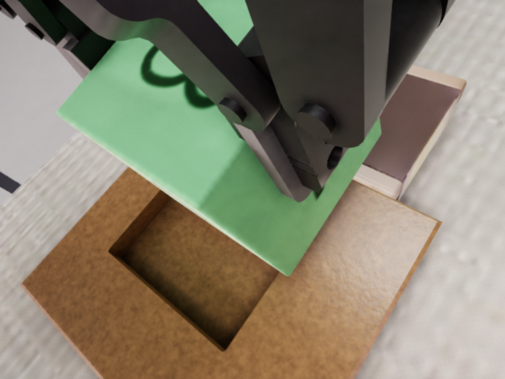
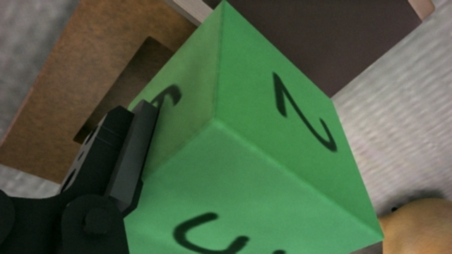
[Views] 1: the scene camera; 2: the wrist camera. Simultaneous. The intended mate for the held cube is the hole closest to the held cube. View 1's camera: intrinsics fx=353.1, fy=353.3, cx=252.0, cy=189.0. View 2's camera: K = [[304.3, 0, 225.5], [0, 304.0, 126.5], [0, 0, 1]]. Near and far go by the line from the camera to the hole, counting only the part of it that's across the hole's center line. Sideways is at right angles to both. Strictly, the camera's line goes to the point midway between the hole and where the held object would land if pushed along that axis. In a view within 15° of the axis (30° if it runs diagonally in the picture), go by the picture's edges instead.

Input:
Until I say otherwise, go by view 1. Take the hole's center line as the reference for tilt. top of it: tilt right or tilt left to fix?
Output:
right
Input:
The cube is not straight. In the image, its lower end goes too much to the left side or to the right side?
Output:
right
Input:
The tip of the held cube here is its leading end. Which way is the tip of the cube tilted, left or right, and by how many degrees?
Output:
Right, 9 degrees
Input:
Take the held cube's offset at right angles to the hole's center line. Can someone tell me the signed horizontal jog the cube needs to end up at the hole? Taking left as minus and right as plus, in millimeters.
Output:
-33.2 mm
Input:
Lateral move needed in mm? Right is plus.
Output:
-33.2 mm
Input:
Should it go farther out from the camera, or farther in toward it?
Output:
Farther in toward the camera, 6.5 mm.
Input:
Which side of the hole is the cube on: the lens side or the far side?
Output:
the far side
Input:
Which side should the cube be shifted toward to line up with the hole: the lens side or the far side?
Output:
the lens side
